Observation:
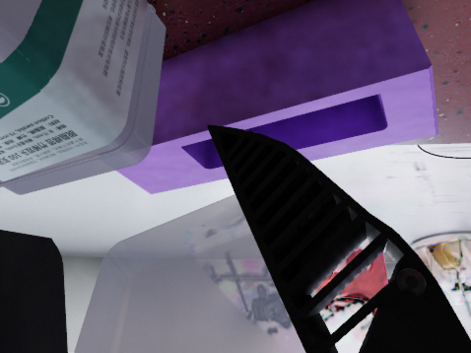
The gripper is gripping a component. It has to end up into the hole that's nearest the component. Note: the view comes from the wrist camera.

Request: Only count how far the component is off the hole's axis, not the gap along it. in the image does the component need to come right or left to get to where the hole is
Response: right
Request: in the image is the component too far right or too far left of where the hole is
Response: too far left
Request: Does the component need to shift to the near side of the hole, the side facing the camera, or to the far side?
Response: near
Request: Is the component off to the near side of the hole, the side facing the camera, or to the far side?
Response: far
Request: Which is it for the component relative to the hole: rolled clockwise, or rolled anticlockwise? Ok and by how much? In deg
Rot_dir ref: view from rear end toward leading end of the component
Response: Anticlockwise, 1°
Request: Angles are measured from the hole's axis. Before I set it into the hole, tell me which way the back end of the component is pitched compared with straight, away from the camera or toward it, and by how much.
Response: Toward the camera by 29°
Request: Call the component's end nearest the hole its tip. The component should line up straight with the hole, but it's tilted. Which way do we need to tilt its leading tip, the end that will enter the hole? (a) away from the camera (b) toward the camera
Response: b
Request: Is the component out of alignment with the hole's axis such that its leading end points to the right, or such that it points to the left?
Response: Left
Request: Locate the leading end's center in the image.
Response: (193, 230)
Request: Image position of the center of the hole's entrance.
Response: (278, 138)
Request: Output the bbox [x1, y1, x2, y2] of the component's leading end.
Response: [114, 183, 280, 271]
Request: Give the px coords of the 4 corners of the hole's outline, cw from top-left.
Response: (180, 146), (380, 93), (389, 128), (206, 170)
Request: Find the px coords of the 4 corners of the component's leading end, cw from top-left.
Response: (114, 243), (260, 183), (280, 217), (137, 271)
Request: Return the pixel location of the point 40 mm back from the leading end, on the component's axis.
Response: (190, 328)
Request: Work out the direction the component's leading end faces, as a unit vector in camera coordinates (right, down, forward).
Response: [0.08, -0.43, 0.90]
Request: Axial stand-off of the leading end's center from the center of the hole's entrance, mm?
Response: 32.9 mm
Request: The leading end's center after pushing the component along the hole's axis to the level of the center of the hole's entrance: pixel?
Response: (195, 155)
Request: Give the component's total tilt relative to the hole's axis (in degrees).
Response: 29°
